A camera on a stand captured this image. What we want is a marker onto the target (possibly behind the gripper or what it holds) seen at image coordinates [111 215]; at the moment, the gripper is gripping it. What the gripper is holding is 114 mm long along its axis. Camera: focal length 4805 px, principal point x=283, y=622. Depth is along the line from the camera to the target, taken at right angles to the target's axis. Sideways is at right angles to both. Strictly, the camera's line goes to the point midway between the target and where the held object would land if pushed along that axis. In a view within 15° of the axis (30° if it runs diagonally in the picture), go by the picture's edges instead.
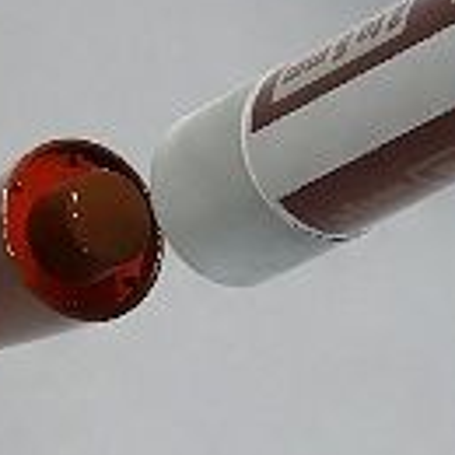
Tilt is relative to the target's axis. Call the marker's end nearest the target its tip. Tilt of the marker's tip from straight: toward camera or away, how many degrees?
Toward, 3.4°
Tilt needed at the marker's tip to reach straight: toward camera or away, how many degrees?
Away, 3.4°
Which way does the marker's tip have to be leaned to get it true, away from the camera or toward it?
Away
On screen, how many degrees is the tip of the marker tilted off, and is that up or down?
1.6°, down
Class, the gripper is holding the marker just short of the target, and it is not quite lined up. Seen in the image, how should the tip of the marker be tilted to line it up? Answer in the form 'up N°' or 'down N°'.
up 1.6°
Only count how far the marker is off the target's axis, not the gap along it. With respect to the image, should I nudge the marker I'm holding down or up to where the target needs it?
up
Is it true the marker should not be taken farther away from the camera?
Yes
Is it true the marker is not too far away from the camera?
No
